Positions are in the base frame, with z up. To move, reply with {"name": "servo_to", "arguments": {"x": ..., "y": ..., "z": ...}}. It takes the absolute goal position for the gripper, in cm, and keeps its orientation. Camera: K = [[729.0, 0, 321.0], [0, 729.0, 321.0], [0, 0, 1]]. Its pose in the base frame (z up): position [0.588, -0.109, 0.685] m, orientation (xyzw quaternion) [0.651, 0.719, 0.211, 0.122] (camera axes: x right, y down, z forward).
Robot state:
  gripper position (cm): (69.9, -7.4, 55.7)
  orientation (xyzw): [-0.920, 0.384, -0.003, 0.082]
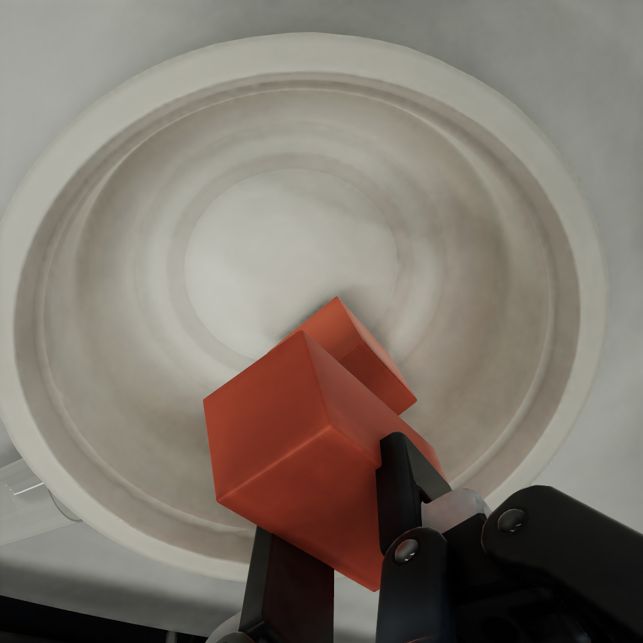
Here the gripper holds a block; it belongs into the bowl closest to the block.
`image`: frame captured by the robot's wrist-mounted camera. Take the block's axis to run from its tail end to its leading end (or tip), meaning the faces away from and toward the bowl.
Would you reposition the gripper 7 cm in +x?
{"name": "servo_to", "arguments": {"x": 76.9, "y": -7.4, "z": 55.7}}
